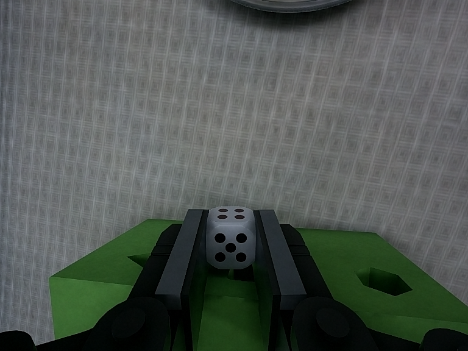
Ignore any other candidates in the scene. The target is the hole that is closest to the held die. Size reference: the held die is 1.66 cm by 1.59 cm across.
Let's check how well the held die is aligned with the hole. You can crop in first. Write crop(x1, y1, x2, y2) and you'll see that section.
crop(140, 130, 320, 310)
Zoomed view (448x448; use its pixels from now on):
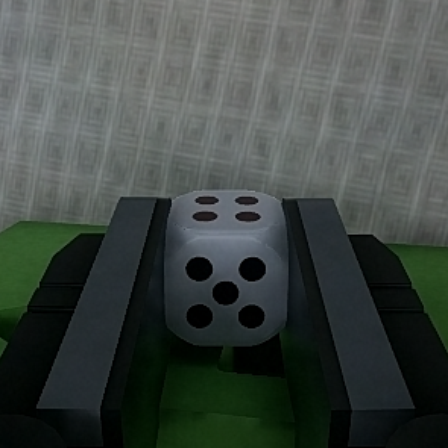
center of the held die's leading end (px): (225, 315)
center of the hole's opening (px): (284, 343)
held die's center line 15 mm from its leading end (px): (226, 219)
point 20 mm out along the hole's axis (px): (286, 211)
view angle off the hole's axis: 60.2°
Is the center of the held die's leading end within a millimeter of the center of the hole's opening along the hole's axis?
no
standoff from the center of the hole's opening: 4 mm
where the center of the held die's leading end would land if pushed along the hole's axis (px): (225, 343)
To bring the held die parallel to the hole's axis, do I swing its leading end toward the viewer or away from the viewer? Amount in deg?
toward, 5.4°
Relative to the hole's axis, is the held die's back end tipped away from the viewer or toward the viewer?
toward
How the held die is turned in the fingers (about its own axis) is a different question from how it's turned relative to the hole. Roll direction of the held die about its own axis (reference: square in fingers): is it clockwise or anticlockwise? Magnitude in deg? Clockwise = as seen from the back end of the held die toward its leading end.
clockwise, 0.3°
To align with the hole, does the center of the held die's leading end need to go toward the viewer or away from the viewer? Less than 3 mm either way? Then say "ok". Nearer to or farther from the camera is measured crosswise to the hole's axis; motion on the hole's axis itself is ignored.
ok
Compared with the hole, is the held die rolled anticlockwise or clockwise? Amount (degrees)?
anticlockwise, 9.1°
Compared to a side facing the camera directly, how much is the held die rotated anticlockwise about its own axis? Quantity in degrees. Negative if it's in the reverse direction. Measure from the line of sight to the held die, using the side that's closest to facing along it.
-0.3
